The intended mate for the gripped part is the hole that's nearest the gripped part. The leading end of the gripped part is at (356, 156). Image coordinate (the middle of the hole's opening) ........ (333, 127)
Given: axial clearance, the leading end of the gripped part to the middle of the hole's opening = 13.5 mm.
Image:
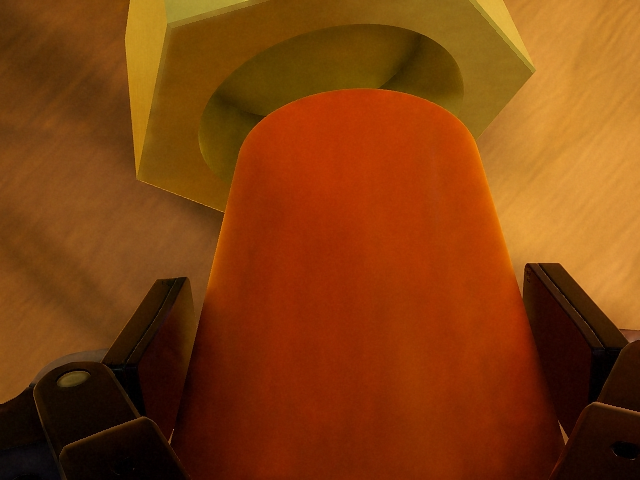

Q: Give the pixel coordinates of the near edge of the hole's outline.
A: (305, 32)
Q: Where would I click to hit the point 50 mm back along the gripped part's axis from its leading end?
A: (361, 357)
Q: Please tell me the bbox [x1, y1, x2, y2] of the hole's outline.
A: [198, 24, 463, 200]
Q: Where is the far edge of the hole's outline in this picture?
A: (352, 193)
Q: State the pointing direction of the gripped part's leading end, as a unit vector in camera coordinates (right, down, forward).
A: [0.00, -0.90, 0.44]
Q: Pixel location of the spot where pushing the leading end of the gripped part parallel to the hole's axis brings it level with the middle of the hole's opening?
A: (344, 113)
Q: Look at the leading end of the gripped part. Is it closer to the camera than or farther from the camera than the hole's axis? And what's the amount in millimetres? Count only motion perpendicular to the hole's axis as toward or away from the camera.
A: Closer, 4 mm
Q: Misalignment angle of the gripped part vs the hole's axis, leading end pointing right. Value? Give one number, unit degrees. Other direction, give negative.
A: +12
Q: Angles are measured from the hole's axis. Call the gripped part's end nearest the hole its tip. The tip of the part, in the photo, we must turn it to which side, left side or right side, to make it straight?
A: left
